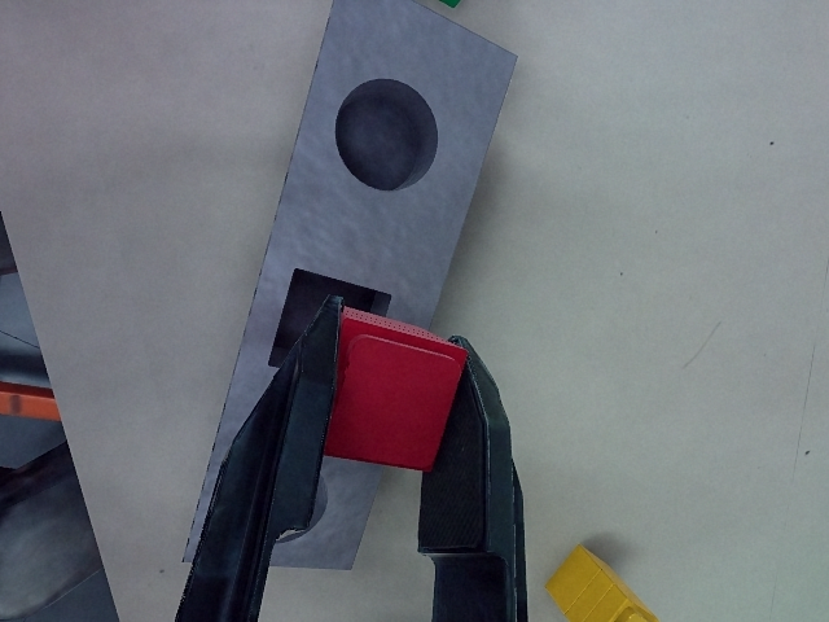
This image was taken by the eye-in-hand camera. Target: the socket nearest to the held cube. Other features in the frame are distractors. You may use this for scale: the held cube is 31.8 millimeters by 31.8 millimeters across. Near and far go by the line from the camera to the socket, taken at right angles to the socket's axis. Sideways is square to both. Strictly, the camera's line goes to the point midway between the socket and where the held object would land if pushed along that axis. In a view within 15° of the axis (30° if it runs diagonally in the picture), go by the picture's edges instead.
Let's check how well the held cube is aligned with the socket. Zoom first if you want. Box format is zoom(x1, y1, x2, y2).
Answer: zoom(200, 190, 530, 520)
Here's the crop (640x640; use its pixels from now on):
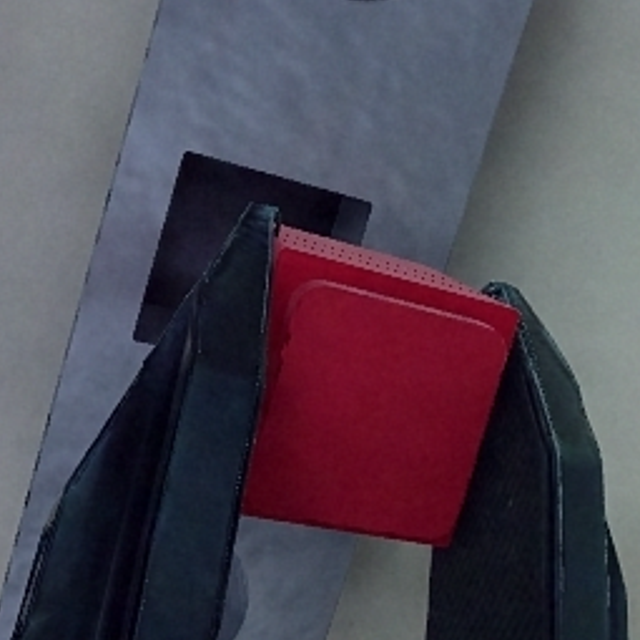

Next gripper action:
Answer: Swing the held cube's rear end 3° to the left and 5° further from the camera, pivoting on its leading end. Move the held cube 4.0 mm to the left and 10.7 mm nearer to the camera. Then push it straight in.

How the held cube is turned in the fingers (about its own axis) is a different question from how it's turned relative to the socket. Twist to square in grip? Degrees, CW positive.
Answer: +2°

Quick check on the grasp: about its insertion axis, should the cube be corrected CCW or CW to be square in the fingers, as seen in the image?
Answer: CW

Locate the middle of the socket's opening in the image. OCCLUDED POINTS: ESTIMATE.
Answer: (255, 269)

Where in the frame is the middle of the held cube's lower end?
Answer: (312, 334)

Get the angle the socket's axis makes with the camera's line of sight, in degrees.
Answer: 16°

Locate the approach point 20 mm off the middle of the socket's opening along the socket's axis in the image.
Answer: (269, 303)

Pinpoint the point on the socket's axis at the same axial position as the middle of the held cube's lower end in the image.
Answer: (263, 288)

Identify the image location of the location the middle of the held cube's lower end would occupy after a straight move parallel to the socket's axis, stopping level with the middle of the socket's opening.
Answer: (301, 312)
